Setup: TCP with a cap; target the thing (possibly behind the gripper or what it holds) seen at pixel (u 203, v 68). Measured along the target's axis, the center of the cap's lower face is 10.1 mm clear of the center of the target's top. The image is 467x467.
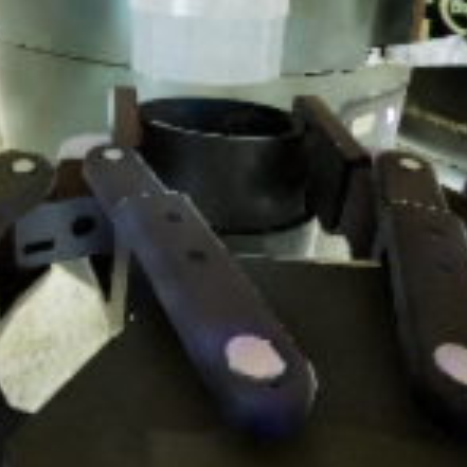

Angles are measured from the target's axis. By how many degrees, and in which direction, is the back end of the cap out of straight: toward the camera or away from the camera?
3°, toward the camera

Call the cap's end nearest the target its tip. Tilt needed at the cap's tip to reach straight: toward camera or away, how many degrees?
Toward, 3°

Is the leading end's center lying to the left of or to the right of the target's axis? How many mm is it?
5.4 mm right

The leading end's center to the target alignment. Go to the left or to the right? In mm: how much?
5.4 mm left

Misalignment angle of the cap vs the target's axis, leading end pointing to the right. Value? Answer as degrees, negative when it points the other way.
0

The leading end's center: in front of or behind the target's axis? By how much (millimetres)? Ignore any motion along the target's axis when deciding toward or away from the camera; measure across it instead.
Unclear from this view: somewhere between 25.0 mm in front and 5.0 mm in front. A closer look or another angle would help.

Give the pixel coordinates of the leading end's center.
x=220, y=113

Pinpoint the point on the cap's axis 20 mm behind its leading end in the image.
x=215, y=184

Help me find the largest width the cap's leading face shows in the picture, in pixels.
178

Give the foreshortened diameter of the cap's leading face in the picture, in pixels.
38

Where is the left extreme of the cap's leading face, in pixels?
x=134, y=106

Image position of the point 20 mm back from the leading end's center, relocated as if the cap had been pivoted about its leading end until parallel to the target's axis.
x=215, y=183

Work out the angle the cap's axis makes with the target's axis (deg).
3
